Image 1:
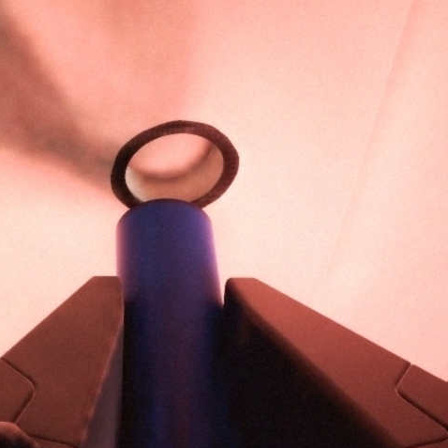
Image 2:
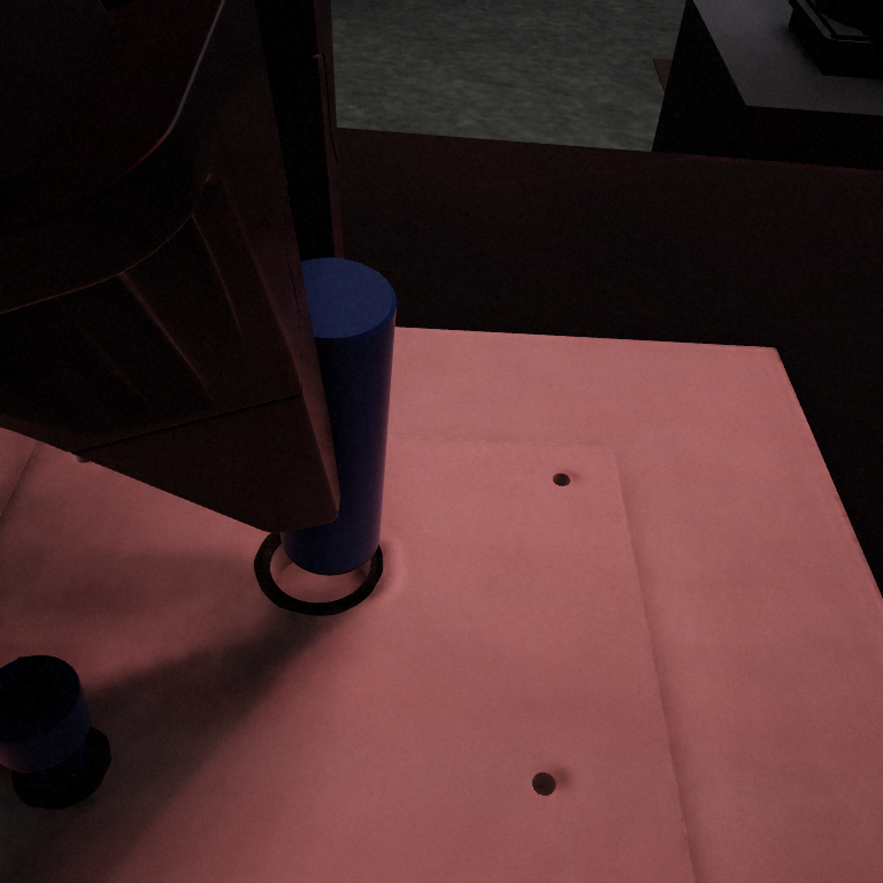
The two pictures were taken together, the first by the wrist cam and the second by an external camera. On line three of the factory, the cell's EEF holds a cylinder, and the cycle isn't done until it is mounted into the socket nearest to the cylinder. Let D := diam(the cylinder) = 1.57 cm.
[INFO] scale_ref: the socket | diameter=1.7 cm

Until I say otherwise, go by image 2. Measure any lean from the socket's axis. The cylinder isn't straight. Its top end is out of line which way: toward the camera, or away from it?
toward
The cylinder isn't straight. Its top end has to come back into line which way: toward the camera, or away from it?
away
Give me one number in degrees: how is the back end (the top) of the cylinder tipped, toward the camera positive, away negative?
+6°
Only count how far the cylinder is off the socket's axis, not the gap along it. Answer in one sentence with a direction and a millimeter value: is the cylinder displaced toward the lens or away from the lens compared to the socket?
It is displaced 4 mm toward the lens.
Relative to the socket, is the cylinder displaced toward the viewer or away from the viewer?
Toward the viewer
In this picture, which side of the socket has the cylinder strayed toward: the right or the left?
It has strayed toward the right.
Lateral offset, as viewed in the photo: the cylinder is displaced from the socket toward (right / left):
Right
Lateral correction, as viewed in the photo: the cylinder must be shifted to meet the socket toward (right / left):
Left
